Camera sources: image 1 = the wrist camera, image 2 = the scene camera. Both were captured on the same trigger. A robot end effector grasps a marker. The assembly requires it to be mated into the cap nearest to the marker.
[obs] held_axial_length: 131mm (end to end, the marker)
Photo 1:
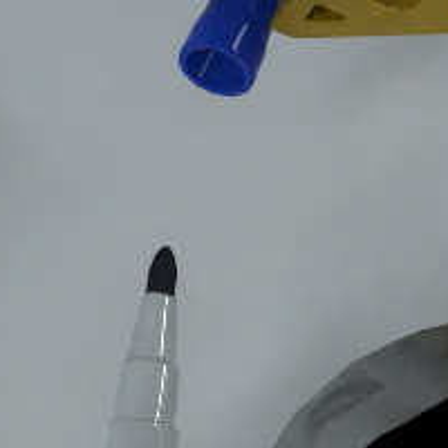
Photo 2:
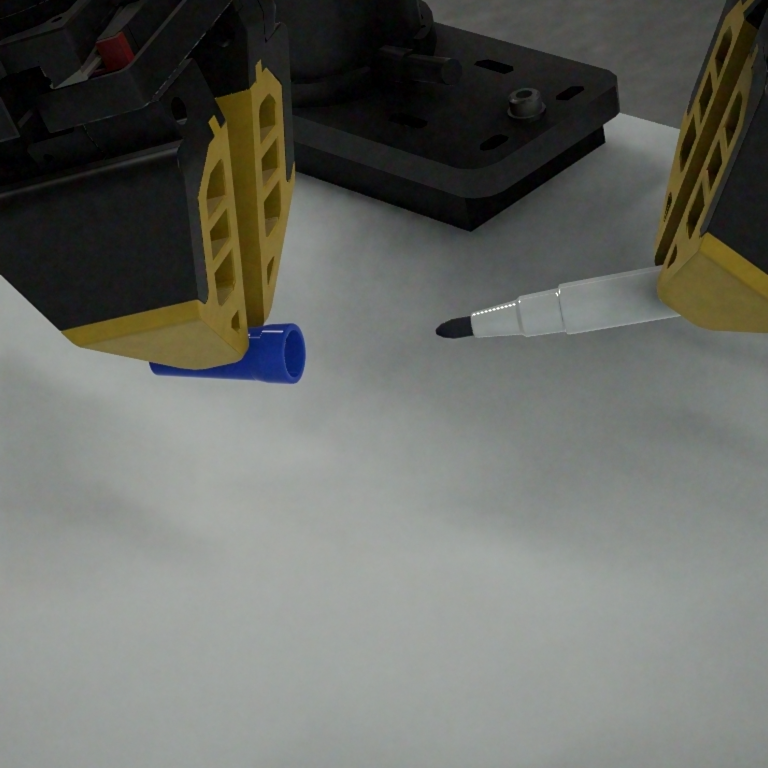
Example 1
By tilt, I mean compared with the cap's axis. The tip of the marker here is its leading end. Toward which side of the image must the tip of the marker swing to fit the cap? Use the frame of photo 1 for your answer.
Right
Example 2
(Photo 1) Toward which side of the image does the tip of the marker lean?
Left
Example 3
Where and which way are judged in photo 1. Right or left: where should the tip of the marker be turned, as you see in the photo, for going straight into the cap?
right
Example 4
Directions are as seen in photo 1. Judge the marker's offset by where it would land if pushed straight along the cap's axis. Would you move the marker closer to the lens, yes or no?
No
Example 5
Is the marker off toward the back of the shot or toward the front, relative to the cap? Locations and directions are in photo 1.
Toward the front
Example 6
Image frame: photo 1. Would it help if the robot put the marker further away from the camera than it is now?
Yes
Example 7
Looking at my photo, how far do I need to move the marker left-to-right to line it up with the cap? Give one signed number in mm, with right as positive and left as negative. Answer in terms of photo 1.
-5 mm
